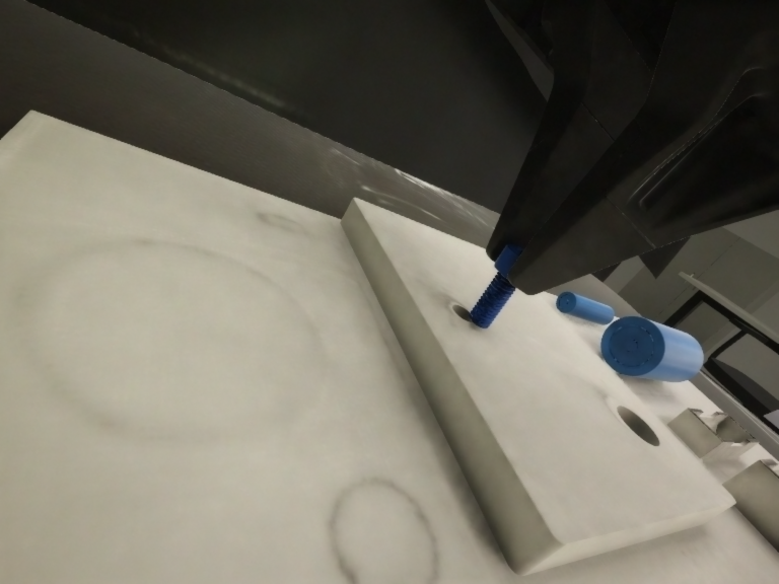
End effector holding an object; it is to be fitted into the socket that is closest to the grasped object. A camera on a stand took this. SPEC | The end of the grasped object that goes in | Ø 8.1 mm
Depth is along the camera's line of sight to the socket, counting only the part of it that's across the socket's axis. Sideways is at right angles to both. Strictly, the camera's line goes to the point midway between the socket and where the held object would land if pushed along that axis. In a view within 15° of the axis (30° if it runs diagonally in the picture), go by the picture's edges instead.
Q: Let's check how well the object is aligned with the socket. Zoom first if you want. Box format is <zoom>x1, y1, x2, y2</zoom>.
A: <zoom>420, 250, 530, 360</zoom>
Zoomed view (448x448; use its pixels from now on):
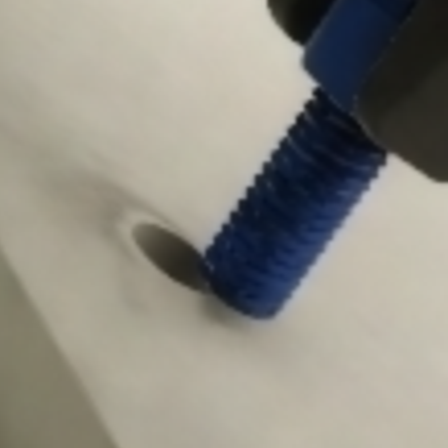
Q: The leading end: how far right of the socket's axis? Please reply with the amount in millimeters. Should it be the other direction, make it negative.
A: 5.7
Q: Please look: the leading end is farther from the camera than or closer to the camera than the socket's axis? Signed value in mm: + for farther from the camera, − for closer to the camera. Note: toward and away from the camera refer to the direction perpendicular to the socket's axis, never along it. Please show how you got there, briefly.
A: Leading end at x=236, y=290, socket at x=176, y=256
Gap along the axis ≈ 1.5 mm
Pushed straight in, it lands at x=226, y=303
Its miss has a component of 7.0 px closer to the camera
Scale that way ≈ 4.33 px/mm
Offset = 7.0 / 4.33 = 1.6 mm
=> -1.6
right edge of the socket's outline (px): x=218, y=288
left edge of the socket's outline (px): x=135, y=224
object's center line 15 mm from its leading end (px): x=333, y=150
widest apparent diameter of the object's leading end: 97 px
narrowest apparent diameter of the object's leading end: 38 px
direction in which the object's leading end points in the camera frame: [-0.43, 0.78, 0.45]
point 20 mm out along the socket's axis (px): x=315, y=75
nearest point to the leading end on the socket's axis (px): x=186, y=243
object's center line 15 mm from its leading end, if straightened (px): x=344, y=155
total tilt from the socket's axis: 4°
